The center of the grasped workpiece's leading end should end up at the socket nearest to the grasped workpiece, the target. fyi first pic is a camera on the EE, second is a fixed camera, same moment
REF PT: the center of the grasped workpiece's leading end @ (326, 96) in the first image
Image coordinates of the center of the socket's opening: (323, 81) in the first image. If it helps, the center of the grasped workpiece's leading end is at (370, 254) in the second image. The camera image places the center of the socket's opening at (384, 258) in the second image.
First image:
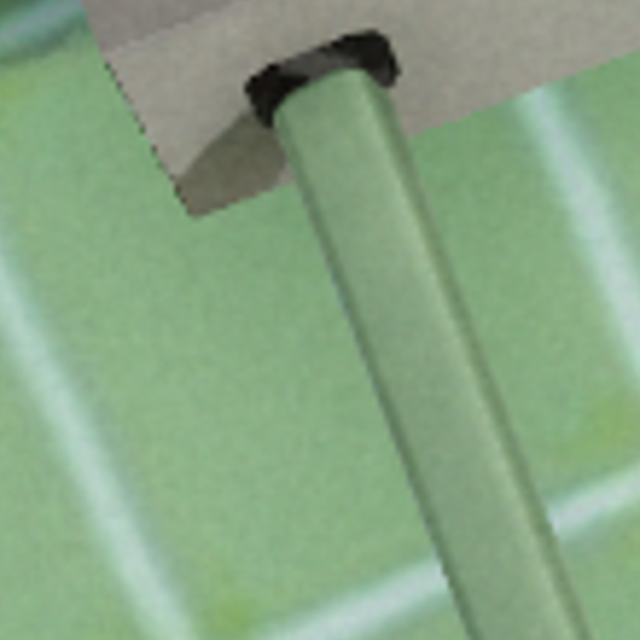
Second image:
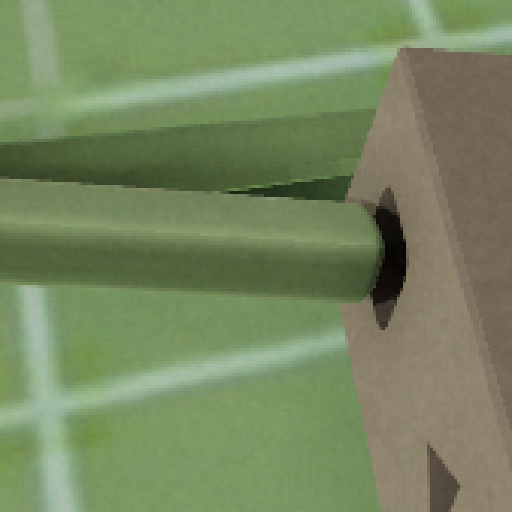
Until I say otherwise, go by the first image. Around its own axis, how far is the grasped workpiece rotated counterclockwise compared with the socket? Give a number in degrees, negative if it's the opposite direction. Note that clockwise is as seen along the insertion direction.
13.0
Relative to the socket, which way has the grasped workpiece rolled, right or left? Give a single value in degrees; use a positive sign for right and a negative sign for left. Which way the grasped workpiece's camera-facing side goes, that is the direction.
-13.0
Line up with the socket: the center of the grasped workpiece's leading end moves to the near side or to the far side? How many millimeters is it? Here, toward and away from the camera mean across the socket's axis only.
Far side, 0.3 mm
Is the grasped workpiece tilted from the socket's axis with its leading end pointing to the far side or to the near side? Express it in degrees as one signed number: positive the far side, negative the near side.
3.5
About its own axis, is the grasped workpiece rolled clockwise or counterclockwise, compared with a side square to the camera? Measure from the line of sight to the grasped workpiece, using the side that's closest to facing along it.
Counterclockwise
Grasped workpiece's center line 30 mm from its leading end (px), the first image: (485, 514)
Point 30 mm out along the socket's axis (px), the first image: (482, 509)
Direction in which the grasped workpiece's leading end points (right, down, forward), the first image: [-0.34, -0.88, 0.35]
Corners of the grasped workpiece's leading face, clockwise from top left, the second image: (369, 196), (391, 246), (370, 312), (349, 261)
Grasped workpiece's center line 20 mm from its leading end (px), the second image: (101, 236)
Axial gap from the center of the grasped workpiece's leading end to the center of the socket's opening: 1.2 mm
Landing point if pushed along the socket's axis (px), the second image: (385, 254)
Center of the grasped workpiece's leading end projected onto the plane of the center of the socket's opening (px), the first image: (320, 79)
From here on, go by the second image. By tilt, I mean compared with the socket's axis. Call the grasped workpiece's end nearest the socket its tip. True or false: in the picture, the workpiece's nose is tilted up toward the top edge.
False
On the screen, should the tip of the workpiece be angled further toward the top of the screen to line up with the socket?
Yes
